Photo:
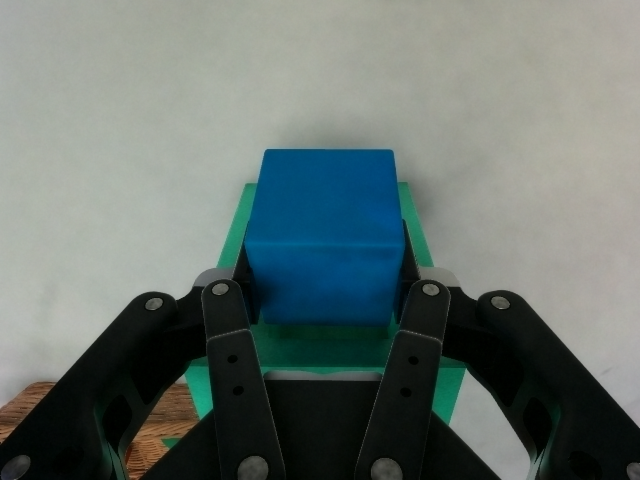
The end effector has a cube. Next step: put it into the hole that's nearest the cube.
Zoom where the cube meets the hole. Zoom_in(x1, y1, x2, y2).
zoom_in(150, 120, 450, 420)
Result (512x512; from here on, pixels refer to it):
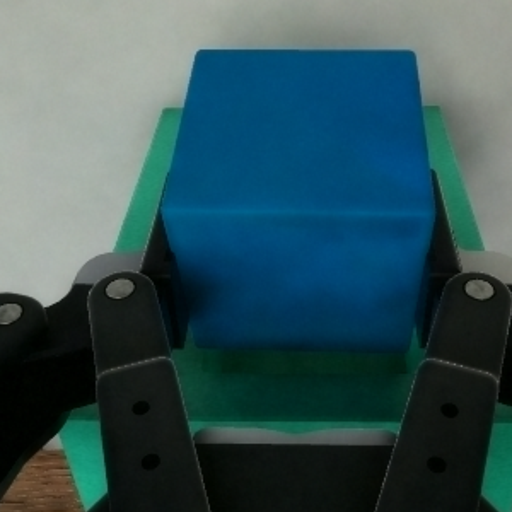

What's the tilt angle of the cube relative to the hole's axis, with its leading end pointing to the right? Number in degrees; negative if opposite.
0

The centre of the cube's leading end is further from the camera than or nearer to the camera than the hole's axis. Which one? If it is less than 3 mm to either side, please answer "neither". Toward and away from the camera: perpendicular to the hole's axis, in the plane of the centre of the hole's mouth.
neither

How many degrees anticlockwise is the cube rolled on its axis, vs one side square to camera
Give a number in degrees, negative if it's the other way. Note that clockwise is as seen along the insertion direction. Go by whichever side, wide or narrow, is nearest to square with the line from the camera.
-3

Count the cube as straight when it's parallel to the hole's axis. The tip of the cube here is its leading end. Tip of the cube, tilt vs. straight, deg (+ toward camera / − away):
-12°

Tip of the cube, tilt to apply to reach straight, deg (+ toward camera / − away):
12°

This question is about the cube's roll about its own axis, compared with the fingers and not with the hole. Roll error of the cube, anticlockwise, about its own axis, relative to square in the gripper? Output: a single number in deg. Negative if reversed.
-1

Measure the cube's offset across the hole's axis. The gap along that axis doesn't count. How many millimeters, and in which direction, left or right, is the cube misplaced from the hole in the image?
2 mm, left

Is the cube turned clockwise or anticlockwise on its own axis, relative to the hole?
clockwise

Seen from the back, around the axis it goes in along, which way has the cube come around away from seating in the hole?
Clockwise
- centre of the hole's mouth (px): [313, 294]
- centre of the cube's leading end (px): [304, 267]
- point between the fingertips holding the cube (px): [302, 195]
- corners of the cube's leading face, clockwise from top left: [217, 194], [397, 197], [409, 356], [193, 351]
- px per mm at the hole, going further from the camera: 2.7
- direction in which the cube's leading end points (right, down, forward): [0.03, 0.67, 0.74]
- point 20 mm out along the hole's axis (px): [313, 234]
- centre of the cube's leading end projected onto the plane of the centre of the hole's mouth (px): [304, 294]
